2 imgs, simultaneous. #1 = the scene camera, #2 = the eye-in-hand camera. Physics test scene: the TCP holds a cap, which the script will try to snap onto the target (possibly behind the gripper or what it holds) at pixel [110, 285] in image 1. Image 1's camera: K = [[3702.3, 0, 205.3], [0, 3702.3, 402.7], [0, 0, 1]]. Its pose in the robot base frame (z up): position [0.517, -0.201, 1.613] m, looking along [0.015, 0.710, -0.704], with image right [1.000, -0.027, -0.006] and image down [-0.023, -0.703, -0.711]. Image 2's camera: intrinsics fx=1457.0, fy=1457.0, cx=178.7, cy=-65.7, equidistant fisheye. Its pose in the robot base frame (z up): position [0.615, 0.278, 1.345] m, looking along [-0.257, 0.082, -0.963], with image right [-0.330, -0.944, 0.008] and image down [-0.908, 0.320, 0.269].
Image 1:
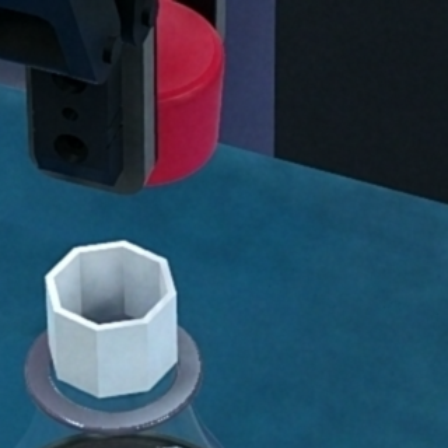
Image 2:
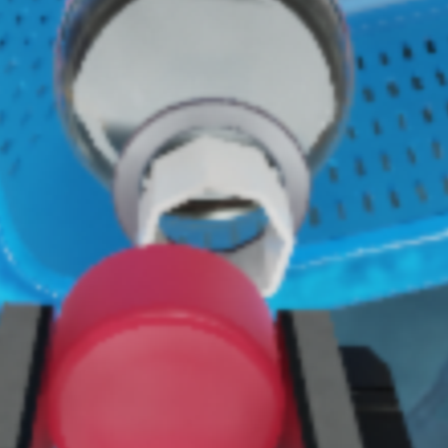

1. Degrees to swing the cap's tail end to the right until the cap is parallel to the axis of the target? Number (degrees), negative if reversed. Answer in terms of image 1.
-4
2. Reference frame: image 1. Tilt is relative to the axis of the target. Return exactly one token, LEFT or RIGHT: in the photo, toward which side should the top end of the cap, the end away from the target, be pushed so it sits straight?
LEFT
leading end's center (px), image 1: (135, 129)
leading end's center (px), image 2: (164, 343)
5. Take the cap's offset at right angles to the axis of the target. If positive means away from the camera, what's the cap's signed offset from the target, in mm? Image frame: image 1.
+7 mm
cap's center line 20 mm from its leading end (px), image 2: (164, 416)
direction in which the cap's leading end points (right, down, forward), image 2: [-0.01, -0.20, 0.98]
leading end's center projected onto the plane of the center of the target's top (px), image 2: (165, 235)
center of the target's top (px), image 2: (215, 251)
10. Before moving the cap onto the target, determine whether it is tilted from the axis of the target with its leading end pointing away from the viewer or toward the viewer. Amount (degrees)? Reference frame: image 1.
away, 2°
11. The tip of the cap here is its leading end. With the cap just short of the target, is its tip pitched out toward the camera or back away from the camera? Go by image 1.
Back away from the camera
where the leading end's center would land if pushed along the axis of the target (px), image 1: (138, 260)
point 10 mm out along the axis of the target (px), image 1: (109, 245)
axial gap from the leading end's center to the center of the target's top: 32 mm
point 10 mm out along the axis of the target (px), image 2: (217, 282)
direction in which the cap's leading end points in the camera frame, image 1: [-0.06, 0.69, 0.72]
